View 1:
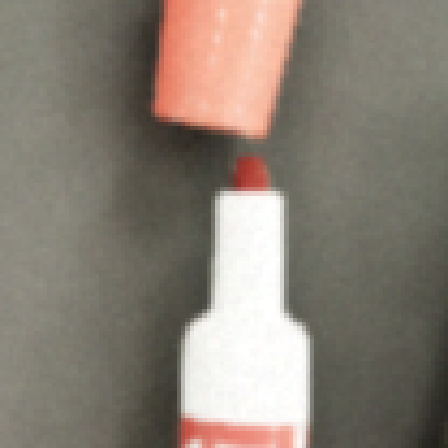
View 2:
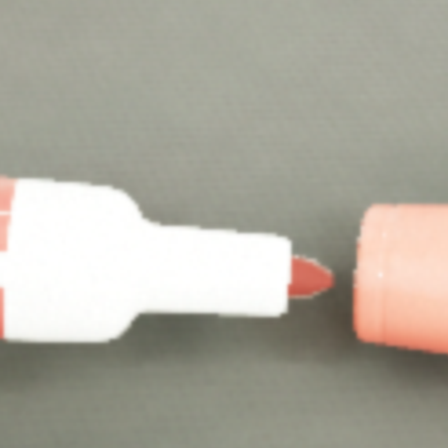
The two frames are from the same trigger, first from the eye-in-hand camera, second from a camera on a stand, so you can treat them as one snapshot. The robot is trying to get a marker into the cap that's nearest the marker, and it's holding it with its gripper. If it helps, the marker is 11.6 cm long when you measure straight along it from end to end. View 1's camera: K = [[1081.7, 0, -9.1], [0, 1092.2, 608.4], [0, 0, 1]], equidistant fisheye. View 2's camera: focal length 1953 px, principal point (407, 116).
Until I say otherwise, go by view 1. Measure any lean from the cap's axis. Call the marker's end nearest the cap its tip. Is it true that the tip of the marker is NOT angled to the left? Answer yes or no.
no
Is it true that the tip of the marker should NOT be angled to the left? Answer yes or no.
yes
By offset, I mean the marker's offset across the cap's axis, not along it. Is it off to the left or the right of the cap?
right
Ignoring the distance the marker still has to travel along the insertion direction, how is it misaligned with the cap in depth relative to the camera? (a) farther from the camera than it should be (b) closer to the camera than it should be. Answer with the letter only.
b
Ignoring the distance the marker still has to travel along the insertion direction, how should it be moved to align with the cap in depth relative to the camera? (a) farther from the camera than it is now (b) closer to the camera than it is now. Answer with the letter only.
a
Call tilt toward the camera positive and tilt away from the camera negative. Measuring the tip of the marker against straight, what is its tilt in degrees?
-6.5°
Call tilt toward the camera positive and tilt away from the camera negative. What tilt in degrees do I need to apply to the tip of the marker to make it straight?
+6.5°
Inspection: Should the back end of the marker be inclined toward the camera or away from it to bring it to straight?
The back end should be inclined 6.5° away from the camera.
